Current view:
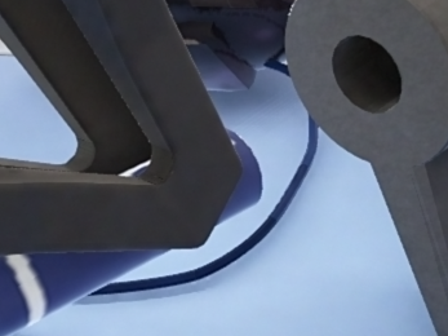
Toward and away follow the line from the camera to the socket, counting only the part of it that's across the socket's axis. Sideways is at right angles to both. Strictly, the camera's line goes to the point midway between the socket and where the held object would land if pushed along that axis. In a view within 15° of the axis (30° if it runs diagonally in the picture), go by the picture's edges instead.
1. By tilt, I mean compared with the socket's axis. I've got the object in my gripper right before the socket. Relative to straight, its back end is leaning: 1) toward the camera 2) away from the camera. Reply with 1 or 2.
2
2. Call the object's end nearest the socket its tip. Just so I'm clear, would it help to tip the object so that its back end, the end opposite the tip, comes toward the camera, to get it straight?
Yes
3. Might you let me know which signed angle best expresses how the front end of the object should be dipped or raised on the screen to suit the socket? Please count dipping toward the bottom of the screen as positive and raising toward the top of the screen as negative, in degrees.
-6.8°
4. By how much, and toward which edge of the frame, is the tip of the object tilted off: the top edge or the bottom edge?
6.8° toward the bottom edge
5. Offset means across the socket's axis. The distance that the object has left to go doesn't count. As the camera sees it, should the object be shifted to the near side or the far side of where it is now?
the near side
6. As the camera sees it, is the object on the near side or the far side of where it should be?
the far side
